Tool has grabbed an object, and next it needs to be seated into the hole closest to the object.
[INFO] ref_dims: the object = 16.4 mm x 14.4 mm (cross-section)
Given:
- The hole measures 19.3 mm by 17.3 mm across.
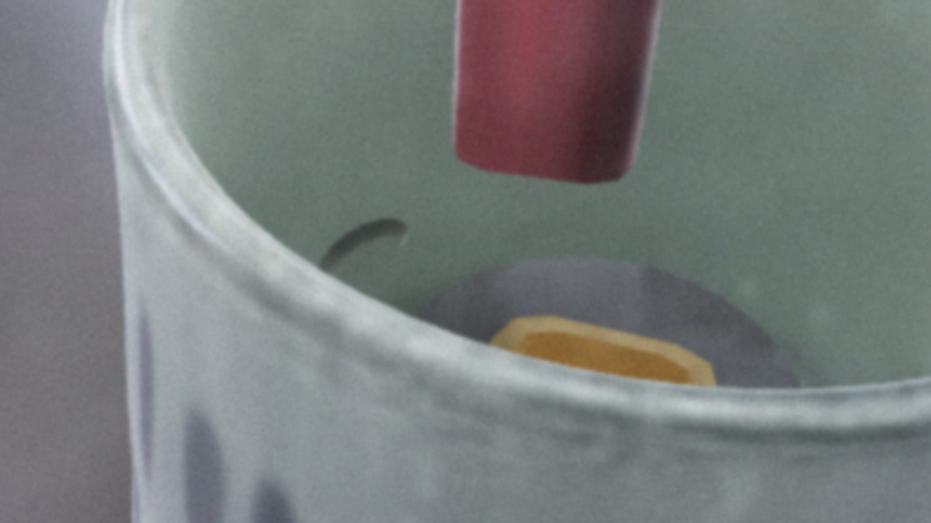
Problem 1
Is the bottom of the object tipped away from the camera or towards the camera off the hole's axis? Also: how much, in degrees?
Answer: 1.1° towards
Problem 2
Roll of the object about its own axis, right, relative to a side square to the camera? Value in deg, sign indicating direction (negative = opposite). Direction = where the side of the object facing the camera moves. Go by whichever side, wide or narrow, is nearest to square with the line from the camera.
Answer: -5.9
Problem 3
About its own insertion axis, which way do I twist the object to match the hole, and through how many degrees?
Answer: Clockwise, through 4.9 degrees.
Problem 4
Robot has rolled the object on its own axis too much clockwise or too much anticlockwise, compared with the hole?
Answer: anticlockwise
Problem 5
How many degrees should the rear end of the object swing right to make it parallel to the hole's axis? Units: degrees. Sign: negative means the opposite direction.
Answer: 1.4
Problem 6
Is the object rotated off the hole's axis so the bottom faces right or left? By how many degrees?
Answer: 1.4° right
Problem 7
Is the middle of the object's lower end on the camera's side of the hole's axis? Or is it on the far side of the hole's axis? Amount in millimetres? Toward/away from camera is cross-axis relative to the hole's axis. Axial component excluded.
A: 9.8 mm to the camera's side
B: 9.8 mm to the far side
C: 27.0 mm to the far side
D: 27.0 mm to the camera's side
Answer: B
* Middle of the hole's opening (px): (591, 401)
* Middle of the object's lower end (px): (548, 129)
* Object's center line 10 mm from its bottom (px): (558, 30)
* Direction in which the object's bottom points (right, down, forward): [0.03, 0.63, 0.77]
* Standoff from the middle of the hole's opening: 24.6 mm
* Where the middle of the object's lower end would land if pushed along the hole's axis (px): (524, 323)
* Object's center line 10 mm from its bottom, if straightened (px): (560, 32)
